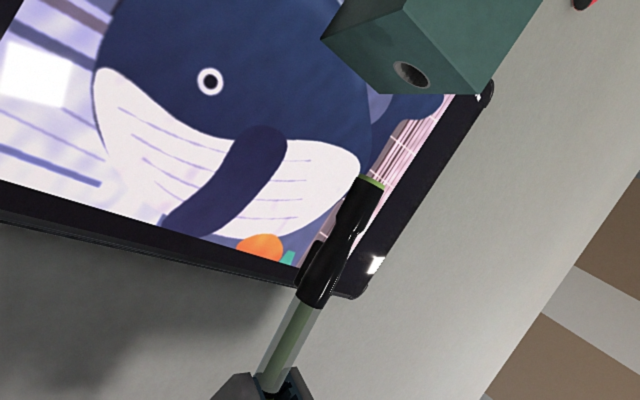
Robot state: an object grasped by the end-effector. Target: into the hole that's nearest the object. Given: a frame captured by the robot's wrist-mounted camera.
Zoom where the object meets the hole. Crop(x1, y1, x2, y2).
crop(240, 0, 530, 290)
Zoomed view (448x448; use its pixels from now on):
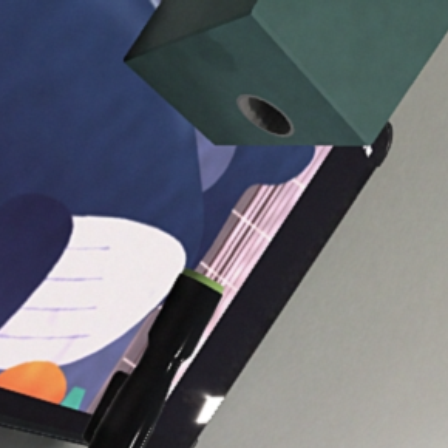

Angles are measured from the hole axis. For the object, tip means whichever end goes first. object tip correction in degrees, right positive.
6

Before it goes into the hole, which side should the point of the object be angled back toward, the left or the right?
It should be angled back toward the right.

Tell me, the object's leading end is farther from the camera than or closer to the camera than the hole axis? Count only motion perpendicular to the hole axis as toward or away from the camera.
closer
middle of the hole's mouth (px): [264, 116]
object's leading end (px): [204, 277]
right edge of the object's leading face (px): [226, 289]
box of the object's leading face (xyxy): [182, 266, 226, 288]
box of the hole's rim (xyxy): [240, 96, 290, 134]
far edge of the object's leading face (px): [202, 279]
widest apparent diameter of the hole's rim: 58 px
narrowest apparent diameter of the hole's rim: 24 px
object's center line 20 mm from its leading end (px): [156, 370]
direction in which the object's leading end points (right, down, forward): [0.46, -0.89, -0.03]
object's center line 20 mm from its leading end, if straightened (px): [146, 365]
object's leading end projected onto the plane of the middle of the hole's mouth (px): [307, 124]
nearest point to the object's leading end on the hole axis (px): [169, 259]
